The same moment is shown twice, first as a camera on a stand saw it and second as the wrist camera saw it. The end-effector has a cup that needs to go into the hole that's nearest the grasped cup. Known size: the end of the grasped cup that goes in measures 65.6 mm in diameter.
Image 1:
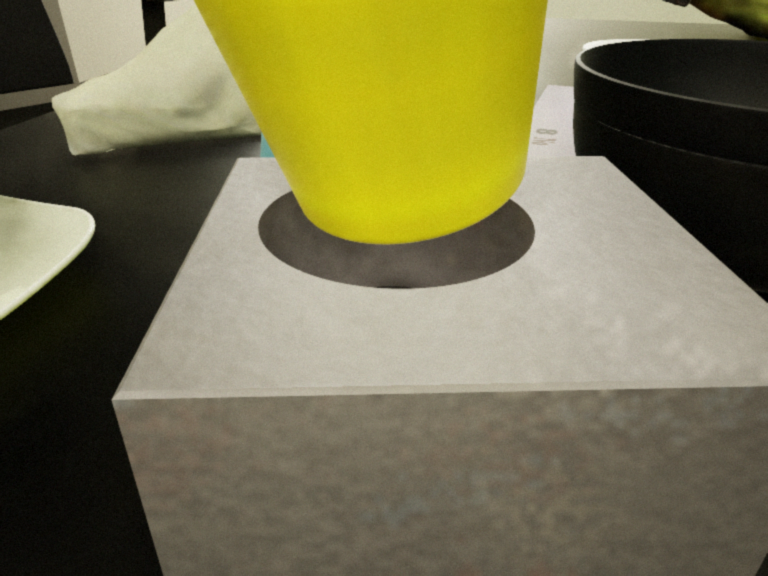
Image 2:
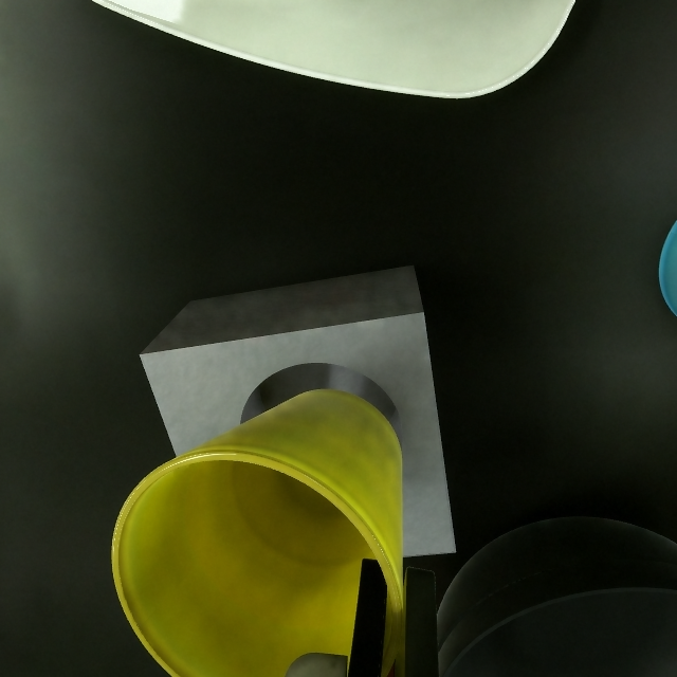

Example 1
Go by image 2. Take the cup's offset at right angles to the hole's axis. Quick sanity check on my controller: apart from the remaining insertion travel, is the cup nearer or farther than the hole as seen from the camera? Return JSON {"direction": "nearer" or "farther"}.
{"direction": "farther"}
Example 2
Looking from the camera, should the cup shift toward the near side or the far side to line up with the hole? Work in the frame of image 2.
Near side
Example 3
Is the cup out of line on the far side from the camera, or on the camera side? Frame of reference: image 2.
On the far side from the camera, 1.9 mm.
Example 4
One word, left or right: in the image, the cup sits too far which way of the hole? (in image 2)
right
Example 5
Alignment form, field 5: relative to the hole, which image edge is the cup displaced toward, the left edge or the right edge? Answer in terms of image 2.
Right edge
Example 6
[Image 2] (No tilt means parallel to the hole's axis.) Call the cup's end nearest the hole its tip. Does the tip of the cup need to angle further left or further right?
Further left
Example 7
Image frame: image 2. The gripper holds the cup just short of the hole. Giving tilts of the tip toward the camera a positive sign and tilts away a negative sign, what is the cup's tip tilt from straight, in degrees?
-8.0°
